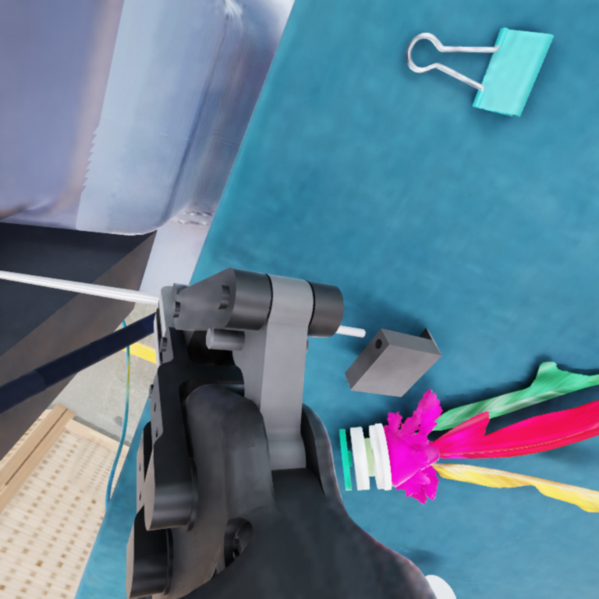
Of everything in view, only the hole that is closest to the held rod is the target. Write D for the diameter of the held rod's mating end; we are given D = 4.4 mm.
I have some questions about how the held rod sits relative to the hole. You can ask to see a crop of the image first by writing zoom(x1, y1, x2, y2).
zoom(300, 260, 400, 360)
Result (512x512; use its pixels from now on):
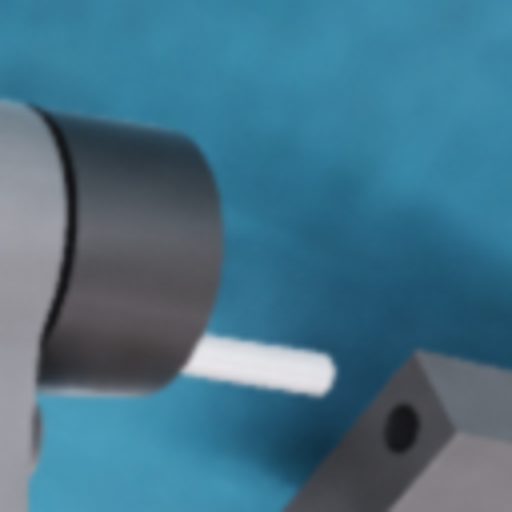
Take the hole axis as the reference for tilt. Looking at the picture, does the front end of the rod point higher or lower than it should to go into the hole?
higher
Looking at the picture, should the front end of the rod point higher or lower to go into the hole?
lower
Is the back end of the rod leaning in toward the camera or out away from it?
away
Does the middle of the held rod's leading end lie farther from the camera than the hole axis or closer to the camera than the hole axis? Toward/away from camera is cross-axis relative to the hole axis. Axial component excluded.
Farther
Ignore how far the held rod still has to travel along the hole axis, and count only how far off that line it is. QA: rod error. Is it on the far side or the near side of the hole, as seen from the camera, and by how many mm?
Far side, 6.7 mm
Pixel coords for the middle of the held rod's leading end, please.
(325, 375)
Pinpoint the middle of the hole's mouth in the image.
(401, 428)
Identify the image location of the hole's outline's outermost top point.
(406, 403)
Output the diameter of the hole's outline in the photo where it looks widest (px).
50 px
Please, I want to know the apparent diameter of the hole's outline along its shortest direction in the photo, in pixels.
33 px
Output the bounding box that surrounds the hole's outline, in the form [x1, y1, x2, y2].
[385, 403, 418, 453]
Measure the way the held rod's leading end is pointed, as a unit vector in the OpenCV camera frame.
[0.90, 0.17, 0.39]
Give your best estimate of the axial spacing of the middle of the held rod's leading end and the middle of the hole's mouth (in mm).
5.9 mm
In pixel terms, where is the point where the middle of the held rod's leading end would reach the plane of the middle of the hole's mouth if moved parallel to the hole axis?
(368, 384)
